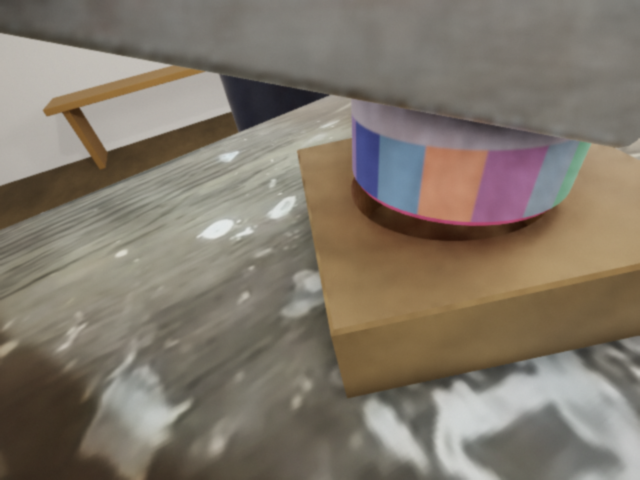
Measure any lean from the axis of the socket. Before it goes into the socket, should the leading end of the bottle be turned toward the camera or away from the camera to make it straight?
away
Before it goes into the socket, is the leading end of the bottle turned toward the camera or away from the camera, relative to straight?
toward
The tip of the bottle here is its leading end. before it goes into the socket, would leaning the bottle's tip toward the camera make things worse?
yes
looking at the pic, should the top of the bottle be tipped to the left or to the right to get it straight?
left
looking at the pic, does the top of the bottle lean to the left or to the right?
right
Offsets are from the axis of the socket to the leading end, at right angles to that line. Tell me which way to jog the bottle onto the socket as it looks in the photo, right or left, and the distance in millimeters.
Left, 1.2 millimeters
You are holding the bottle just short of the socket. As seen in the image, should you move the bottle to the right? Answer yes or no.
No
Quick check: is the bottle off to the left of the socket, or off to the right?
It's off to the right.
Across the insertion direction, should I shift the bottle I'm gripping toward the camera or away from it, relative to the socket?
I should shift it away from the camera.
